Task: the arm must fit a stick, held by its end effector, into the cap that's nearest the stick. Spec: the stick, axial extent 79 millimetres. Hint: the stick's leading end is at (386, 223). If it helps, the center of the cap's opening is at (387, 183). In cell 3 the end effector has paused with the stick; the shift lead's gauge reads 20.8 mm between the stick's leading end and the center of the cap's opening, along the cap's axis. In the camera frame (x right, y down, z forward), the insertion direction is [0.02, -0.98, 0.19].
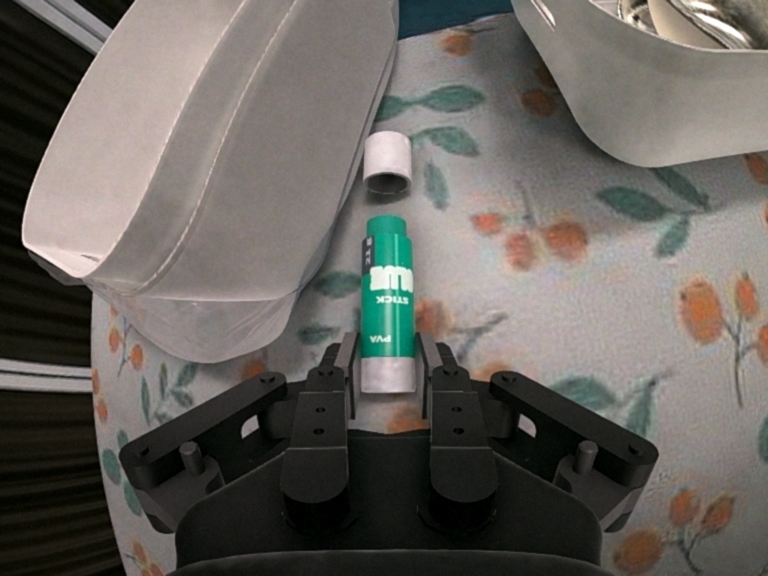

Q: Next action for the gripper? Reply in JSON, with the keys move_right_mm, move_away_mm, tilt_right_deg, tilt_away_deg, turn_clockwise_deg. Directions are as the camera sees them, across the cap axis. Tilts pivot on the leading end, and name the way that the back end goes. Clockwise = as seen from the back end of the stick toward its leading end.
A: {"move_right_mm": 0.1, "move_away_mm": -2.2, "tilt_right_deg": -1, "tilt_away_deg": 4, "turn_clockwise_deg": 0}
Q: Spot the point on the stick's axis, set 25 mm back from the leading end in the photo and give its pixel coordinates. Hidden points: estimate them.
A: (387, 272)
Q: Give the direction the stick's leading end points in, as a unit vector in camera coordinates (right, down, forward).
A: [-0.01, -0.96, 0.27]
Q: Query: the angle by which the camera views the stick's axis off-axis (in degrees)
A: 64°
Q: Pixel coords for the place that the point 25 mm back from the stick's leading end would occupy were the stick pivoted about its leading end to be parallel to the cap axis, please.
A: (385, 273)
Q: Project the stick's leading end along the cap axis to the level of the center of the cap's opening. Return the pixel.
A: (387, 185)
